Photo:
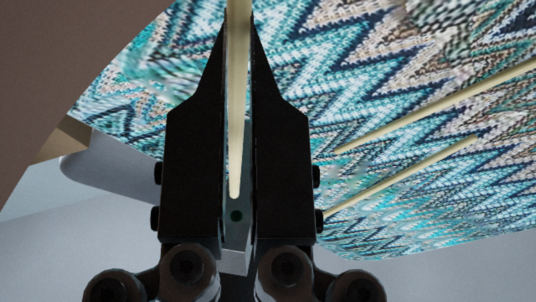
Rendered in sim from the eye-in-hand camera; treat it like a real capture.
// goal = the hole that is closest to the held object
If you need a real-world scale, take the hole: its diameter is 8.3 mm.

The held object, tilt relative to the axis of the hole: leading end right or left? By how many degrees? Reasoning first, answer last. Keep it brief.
Leading end at (234, 194)
50 mm back along its center line: (234, 171)
If it were straight, that would be at (230, 154)
The difference has a component of 3.0 px right
At about 1.9 px/mm, that's 3.0 / 1.9 = 1.6 mm
Its tail end leans asin(1.6 / 50) = 2° that way, so its leading end points left
Final answer: left, 2°
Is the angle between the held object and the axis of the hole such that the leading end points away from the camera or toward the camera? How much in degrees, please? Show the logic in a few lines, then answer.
Leading end at (234, 194)
50 mm back along its center line: (234, 171)
If it were straight, that would be at (230, 154)
The difference has a component of 16.8 px toward the camera
At about 1.66 px/mm, that's 16.8 / 1.66 = 10.1 mm
Its tail end leans asin(10.1 / 50) = 12° that way, so its leading end points away from the camera
Final answer: away, 12°
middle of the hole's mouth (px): (236, 216)
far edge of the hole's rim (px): (235, 210)
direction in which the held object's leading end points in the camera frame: [-0.07, 0.33, 0.94]
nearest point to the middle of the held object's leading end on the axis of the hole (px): (234, 197)
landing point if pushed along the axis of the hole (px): (236, 213)
